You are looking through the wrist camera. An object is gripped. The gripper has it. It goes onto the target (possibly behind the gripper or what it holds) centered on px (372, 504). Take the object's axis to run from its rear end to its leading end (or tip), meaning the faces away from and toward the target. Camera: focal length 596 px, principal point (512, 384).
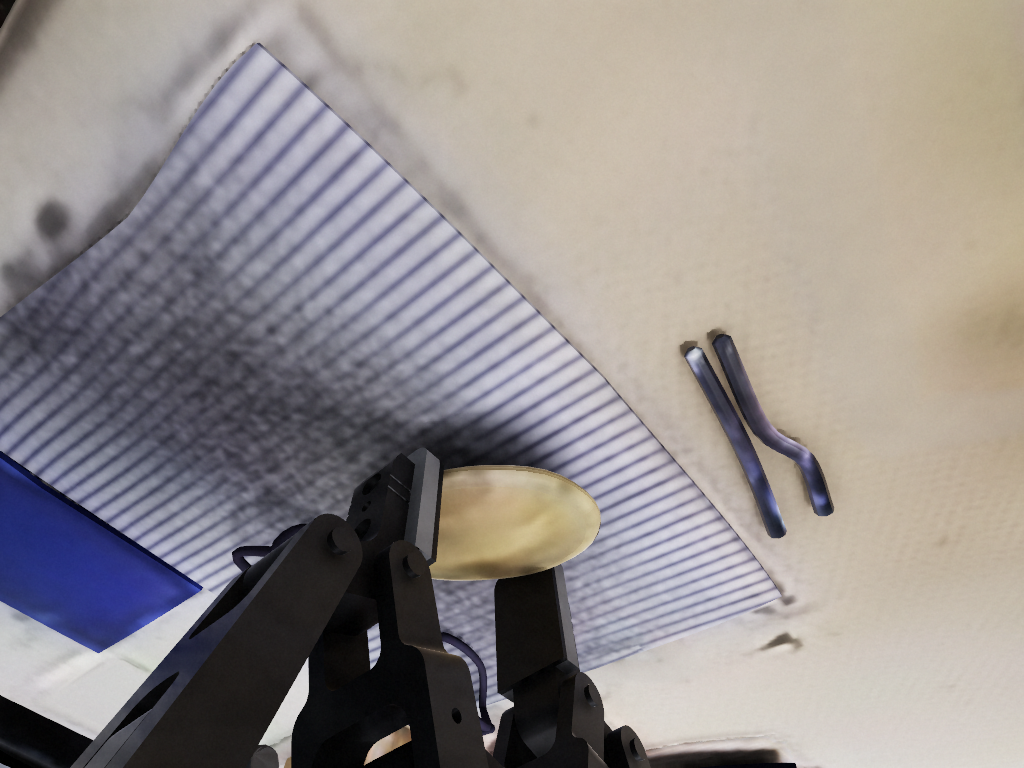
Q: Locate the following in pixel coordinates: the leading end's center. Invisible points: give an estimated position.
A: (477, 519)

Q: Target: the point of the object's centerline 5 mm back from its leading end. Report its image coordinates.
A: (473, 533)

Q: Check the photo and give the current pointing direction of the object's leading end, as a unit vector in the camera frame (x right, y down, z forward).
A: [0.18, -0.66, 0.73]

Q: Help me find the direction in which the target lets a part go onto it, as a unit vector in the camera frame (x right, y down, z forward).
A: [0.09, -0.56, 0.82]

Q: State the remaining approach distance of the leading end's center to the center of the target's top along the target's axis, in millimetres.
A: 10.9 mm

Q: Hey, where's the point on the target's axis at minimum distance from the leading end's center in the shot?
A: (362, 530)

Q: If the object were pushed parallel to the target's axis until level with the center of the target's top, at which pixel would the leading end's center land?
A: (481, 493)

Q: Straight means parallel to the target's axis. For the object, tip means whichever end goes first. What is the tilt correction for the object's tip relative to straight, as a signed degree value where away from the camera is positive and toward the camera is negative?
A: +9.0°

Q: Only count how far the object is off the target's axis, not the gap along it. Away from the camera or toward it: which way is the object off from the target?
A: toward
